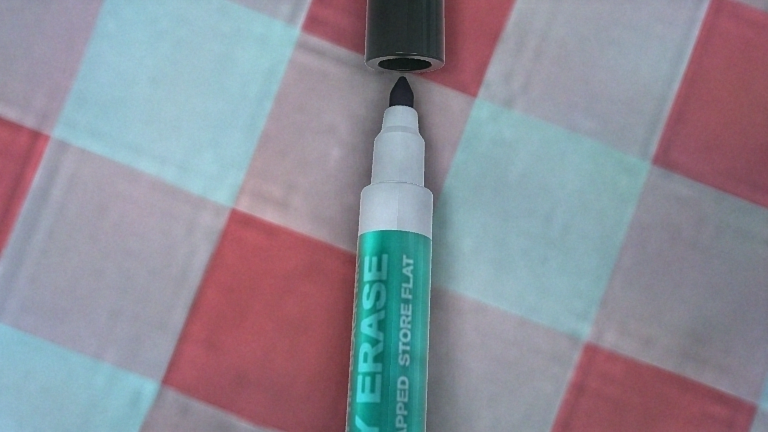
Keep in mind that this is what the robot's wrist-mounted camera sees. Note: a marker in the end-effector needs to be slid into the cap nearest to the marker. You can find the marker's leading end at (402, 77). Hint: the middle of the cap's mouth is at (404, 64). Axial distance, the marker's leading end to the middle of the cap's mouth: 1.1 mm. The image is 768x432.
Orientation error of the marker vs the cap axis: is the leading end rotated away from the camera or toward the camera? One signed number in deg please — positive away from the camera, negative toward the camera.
16

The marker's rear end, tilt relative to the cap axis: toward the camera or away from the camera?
toward

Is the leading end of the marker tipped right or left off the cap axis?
right

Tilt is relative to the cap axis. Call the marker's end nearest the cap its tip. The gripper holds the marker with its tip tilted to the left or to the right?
The tip is tilted to the right.

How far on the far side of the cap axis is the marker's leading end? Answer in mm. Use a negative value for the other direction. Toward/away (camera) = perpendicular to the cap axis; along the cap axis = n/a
7

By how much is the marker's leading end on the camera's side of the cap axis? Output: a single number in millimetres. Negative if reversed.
-7

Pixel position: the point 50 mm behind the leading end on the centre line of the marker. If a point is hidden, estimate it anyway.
(391, 308)

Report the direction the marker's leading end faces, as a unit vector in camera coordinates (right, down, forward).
[0.05, -0.95, 0.30]

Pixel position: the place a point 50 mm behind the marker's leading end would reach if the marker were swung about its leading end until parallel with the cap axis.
(398, 311)

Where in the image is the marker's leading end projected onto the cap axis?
(404, 70)
